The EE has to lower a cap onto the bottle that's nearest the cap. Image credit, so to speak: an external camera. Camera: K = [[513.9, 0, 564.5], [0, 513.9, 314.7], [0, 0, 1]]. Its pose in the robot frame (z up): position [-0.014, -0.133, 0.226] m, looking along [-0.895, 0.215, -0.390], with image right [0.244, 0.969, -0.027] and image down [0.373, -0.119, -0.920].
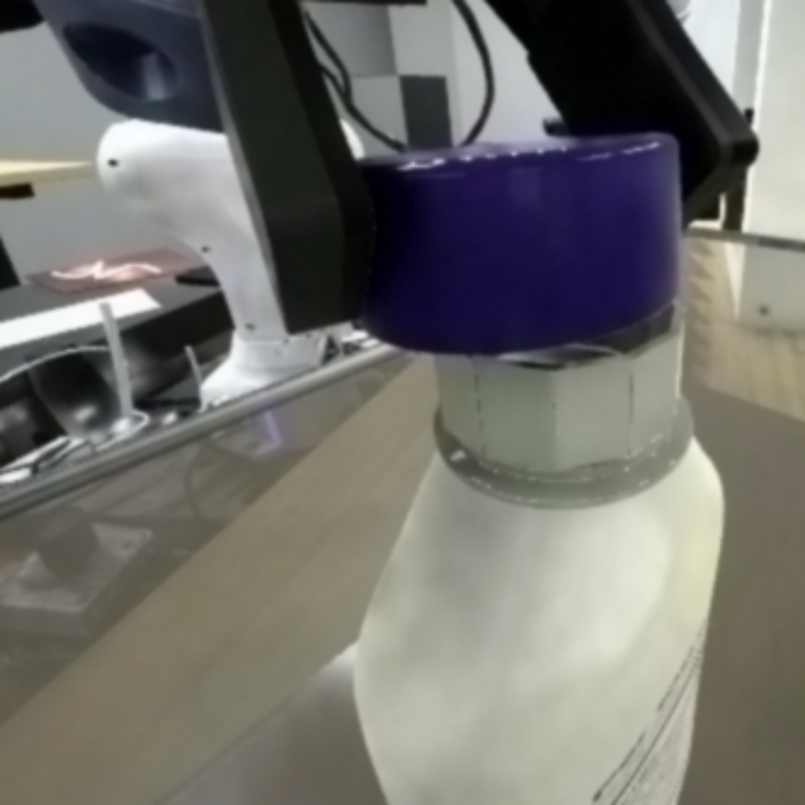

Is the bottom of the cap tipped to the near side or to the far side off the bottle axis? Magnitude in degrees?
2.6° to the near side

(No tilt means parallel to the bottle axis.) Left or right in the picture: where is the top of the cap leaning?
Left

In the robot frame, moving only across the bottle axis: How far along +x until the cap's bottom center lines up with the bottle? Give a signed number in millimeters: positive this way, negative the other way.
-4.3

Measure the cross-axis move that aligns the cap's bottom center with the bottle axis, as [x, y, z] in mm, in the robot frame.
[-4.3, 6.3, 0.0]

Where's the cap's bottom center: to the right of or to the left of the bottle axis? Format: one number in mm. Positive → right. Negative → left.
-5.4

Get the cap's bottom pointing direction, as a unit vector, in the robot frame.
[0.05, 0.04, -1.00]

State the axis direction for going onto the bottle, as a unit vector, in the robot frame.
[0.00, 0.00, -1.00]

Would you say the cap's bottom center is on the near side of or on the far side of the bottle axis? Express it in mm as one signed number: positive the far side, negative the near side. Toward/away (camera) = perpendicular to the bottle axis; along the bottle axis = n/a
-5.4

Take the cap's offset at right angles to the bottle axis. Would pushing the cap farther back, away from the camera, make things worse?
No
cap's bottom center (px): (517,290)
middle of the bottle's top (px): (557,307)
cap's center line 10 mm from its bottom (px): (508,212)
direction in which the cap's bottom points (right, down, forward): [0.08, 0.93, 0.35]
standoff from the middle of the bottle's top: 4.9 mm
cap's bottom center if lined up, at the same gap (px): (556,275)
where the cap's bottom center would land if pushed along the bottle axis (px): (519,324)
